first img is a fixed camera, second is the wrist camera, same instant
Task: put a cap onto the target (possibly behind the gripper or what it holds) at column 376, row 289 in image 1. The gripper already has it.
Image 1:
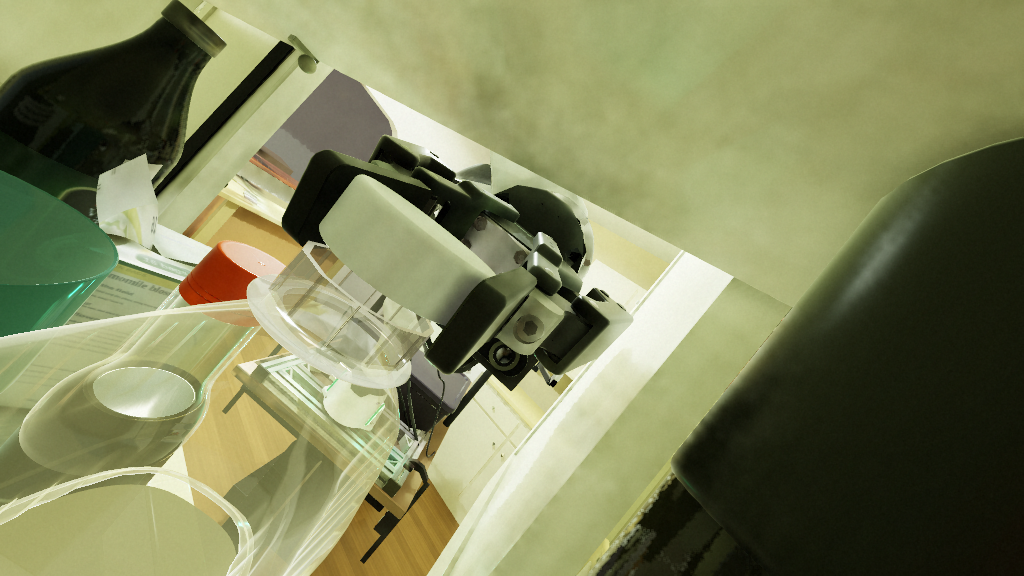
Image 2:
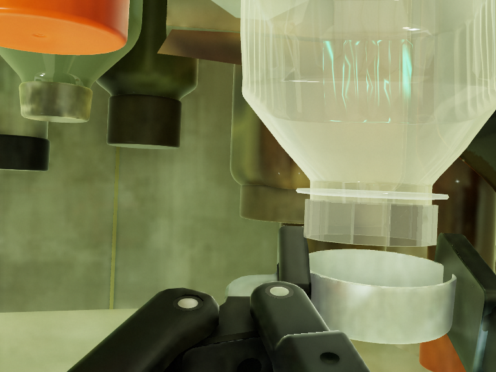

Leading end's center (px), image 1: [403, 274]
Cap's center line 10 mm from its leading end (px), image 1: [428, 242]
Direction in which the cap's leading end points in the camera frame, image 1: [-0.63, 0.77, 0.08]
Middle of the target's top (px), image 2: [368, 239]
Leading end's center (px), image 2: [375, 266]
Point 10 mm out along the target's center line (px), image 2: [366, 277]
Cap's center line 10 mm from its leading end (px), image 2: [373, 302]
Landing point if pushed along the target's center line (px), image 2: [376, 240]
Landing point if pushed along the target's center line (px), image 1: [385, 294]
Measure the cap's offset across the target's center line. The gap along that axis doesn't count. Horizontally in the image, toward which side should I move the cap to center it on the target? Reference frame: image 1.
The left.
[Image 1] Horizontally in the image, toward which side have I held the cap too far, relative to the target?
The right.
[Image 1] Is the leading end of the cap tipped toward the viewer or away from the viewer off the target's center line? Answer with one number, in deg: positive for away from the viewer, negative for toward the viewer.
6
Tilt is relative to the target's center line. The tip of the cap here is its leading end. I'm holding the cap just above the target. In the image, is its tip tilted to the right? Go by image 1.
Yes
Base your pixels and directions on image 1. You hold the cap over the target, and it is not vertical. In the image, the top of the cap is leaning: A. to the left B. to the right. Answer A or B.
A
